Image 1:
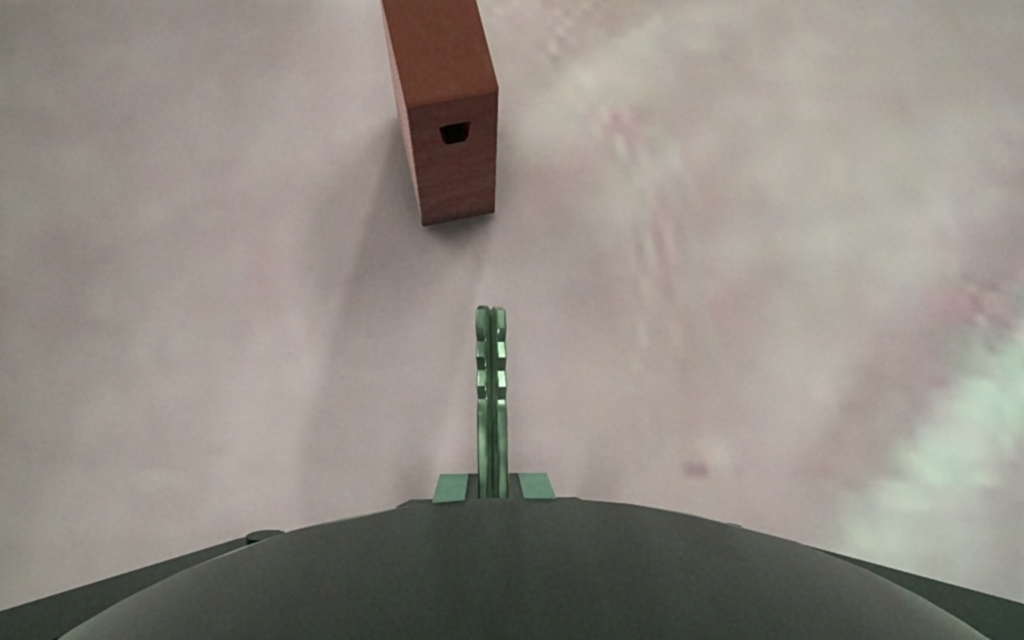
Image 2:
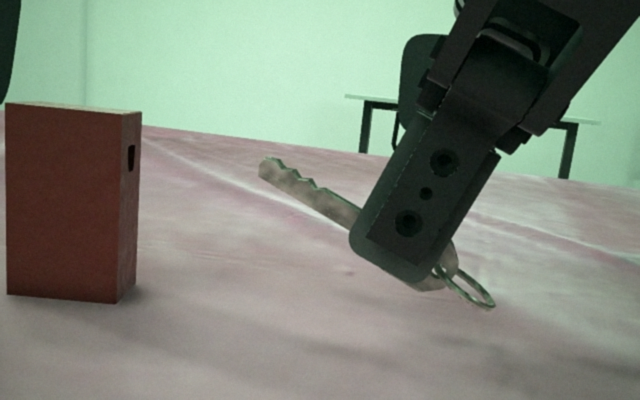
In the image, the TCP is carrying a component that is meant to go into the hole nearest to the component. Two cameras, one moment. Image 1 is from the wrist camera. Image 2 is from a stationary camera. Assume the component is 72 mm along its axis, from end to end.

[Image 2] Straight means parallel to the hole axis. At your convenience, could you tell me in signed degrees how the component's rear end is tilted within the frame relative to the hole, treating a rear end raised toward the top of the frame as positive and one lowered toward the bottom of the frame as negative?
-25°

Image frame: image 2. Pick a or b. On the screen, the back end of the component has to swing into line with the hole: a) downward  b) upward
b

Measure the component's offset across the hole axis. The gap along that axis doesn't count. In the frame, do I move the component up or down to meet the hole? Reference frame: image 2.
down

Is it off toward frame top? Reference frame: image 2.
Yes

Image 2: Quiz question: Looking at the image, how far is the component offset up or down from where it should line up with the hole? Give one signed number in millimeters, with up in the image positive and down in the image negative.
+1.8 mm

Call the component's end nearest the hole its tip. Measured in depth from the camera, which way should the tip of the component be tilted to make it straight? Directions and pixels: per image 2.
Toward the camera

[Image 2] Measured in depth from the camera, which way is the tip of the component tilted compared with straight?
Away from the camera

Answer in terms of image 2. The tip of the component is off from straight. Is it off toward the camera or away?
away

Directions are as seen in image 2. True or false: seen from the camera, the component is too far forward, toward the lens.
True

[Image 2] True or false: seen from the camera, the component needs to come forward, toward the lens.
False
